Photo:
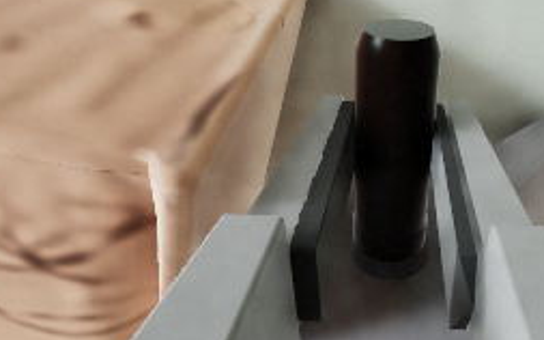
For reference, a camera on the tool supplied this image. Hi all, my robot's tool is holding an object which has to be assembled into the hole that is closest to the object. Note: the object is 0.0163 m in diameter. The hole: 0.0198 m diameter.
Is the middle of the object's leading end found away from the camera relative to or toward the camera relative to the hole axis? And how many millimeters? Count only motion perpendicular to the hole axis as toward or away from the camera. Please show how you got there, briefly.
Leading end at (389, 234), hole at (390, 246)
Gap along the axis ≈ 7.5 mm
Pushed straight in, it lands at (388, 256)
Its miss has a component of 10.4 px toward the camera
Scale that way ≈ 3.21 px/mm
Offset = 10.4 / 3.21 = 3.2 mm
Final answer: toward, 3.2 mm

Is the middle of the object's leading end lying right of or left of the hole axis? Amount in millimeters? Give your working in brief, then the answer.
Leading end at (389, 234), hole at (390, 246)
Gap along the axis ≈ 7.5 mm
Pushed straight in, it lands at (388, 256)
Its miss has a component of 1.8 px left
Scale that way ≈ 4.14 px/mm
Offset = 1.8 / 4.14 = 0.4 mm
Final answer: left, 0.4 mm

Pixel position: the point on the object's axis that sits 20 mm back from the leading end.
(392, 162)

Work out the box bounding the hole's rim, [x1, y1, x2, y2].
[349, 217, 431, 280]

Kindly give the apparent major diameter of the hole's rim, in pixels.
82 px

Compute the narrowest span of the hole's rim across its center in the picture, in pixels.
62 px

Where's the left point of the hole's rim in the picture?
(350, 244)

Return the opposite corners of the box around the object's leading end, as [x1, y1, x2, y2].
[353, 210, 425, 262]

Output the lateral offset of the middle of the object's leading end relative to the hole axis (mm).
3.3 mm
